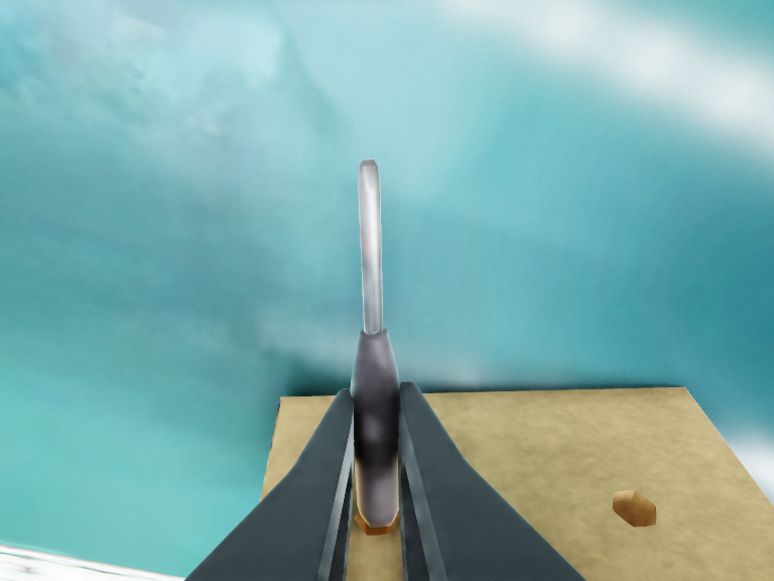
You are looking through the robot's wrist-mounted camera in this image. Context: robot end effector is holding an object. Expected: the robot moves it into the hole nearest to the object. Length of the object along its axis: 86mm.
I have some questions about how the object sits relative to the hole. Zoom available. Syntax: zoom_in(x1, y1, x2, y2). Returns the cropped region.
zoom_in(290, 390, 460, 560)
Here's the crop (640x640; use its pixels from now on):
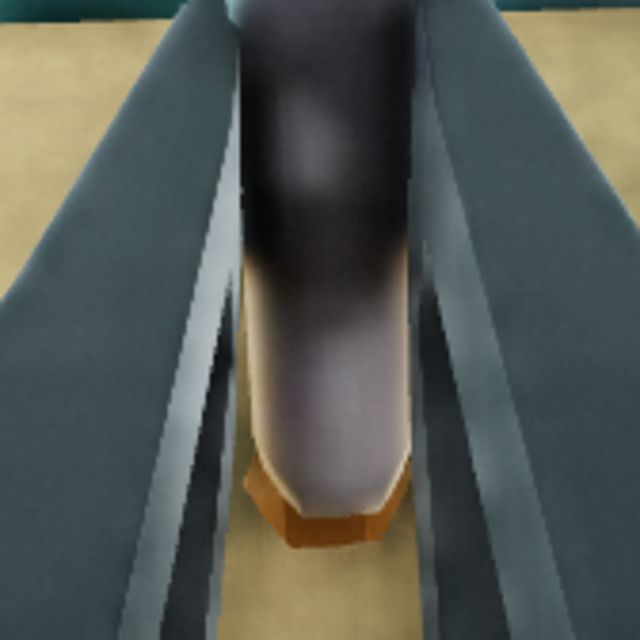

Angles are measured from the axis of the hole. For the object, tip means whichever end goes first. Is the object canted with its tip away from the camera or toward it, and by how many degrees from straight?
Tip toward the camera, 3.7°

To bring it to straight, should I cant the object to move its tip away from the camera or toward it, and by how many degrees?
Tip away from the camera, 3.7°

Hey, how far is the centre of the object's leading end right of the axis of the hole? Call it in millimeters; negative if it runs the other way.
0.5
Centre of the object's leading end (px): [336, 470]
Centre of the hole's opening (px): [328, 474]
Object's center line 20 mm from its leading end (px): [330, 243]
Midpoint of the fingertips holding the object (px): [326, 61]
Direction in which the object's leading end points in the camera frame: [0.01, 0.88, 0.48]

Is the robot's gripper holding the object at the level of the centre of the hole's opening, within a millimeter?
Yes
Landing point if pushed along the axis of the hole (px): [337, 476]
